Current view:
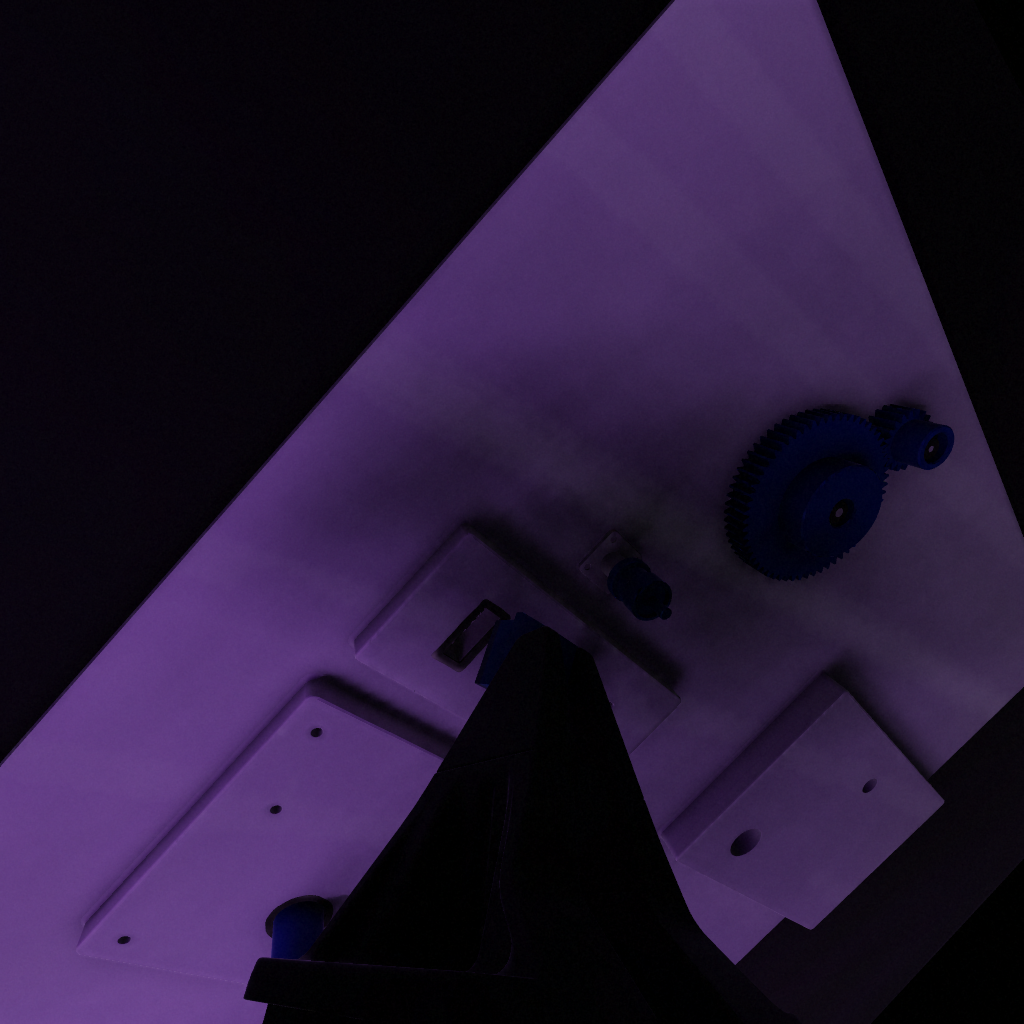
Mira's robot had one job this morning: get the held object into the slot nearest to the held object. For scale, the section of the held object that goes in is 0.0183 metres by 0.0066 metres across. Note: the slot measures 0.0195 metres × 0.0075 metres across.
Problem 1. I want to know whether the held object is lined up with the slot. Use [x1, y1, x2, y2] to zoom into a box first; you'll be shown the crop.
[380, 540, 570, 730]
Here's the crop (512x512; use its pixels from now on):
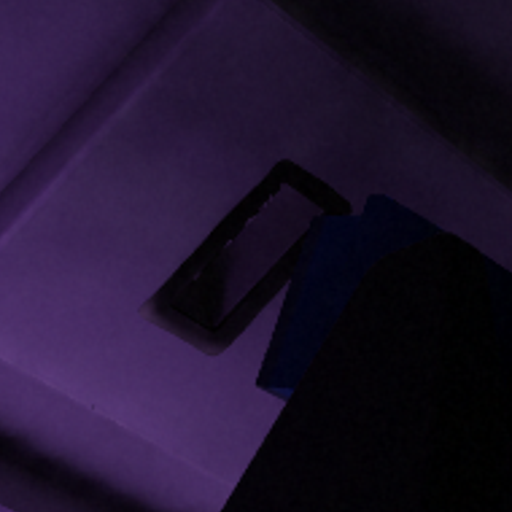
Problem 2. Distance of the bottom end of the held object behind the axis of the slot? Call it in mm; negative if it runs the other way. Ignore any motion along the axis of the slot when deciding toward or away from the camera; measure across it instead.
-3
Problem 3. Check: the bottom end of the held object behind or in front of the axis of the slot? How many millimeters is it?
in front, 3 mm
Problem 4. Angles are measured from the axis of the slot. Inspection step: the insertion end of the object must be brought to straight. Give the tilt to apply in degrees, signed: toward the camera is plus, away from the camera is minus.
19°
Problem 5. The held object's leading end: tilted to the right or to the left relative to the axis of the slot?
left
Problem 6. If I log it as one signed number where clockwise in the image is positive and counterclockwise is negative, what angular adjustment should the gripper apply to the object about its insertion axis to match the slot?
3°
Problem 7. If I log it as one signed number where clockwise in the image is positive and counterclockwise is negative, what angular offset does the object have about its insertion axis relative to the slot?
-3°
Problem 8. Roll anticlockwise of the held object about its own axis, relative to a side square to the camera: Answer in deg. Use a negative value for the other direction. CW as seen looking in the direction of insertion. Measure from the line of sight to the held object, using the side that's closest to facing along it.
-21
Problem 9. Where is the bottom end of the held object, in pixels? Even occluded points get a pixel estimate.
(306, 311)
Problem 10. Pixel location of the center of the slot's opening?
(248, 259)
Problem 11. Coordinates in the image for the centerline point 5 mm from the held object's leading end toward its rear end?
(338, 312)
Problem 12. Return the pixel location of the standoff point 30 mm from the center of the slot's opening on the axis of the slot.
(326, 438)
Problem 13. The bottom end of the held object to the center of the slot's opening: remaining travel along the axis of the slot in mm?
16 mm
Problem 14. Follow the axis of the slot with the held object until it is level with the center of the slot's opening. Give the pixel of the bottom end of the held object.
(267, 227)
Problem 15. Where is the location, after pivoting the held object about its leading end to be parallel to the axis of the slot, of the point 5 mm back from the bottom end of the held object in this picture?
(320, 341)
